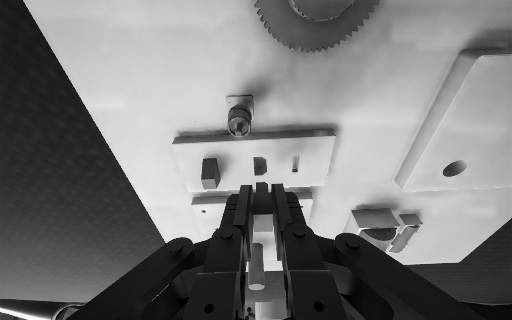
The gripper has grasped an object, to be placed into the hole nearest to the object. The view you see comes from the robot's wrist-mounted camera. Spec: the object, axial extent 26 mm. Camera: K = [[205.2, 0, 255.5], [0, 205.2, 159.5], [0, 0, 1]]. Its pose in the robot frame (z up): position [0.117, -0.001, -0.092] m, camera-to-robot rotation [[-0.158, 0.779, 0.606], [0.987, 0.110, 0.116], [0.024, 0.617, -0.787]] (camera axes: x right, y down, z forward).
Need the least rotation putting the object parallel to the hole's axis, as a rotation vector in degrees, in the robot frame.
[0, -6, 0]
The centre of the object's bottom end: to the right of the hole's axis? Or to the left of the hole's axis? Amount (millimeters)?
0 mm
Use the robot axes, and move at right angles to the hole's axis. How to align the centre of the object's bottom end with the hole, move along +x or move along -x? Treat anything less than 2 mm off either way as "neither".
-x
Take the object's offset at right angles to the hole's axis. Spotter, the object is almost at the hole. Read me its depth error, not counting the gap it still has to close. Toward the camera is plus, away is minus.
-4 mm
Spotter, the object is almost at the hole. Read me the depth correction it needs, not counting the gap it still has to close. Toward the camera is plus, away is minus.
+4 mm
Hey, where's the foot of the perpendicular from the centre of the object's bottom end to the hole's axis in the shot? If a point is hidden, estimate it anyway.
(261, 185)
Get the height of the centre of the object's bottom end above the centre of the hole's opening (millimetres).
21 mm
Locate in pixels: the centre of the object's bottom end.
(262, 189)
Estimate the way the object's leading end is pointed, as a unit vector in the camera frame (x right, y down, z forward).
[0.00, -0.70, 0.72]
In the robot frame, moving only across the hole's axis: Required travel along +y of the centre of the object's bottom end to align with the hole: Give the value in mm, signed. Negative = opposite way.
-1
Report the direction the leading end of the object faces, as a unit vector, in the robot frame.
[-0.11, 0.00, -0.99]
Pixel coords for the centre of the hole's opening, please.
(260, 166)
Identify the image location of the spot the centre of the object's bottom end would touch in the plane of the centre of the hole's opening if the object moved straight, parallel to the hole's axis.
(260, 170)
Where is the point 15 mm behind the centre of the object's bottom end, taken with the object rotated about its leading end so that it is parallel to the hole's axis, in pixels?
(263, 206)
